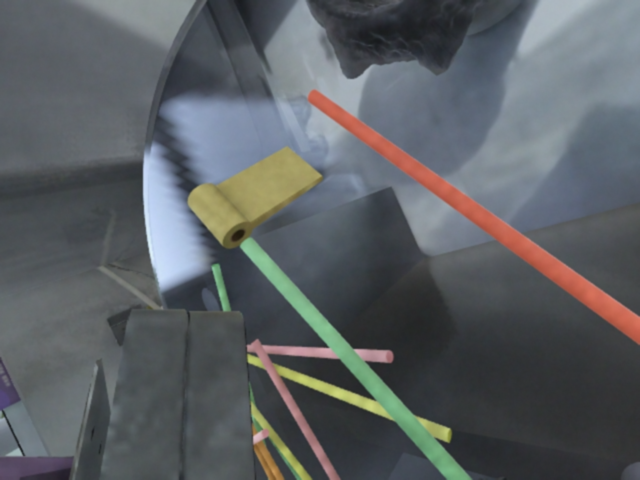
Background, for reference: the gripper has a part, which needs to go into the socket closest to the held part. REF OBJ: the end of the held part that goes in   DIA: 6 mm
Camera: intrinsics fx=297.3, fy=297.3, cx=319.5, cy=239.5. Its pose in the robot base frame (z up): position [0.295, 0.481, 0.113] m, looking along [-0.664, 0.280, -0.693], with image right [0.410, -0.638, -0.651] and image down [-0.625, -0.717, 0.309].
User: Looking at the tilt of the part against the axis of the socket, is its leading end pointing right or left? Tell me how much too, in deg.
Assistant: 0°
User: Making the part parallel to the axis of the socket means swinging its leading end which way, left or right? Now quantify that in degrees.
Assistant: 0°
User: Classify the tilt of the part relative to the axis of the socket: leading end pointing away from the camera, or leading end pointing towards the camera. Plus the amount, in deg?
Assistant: towards, 8°
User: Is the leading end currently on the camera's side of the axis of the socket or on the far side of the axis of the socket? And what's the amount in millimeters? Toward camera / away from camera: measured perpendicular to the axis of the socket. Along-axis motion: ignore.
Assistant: camera's side, 5.5 mm
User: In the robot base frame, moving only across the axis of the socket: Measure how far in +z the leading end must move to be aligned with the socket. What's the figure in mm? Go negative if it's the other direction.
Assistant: -2.9
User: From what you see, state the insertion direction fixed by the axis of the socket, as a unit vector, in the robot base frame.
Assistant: [-0.10, 1.00, 0.00]
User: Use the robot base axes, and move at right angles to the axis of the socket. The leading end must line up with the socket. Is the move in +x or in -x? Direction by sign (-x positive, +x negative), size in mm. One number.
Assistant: +4.7
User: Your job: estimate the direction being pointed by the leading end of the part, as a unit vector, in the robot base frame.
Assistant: [0.02, 1.00, 0.08]
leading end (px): (246, 242)
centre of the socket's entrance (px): (238, 235)
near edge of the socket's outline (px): (235, 232)
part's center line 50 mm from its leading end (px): (331, 337)
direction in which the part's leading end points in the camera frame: [-0.68, -0.70, 0.21]
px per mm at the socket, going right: 2.4
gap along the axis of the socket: 8.3 mm
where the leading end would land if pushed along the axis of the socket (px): (234, 229)
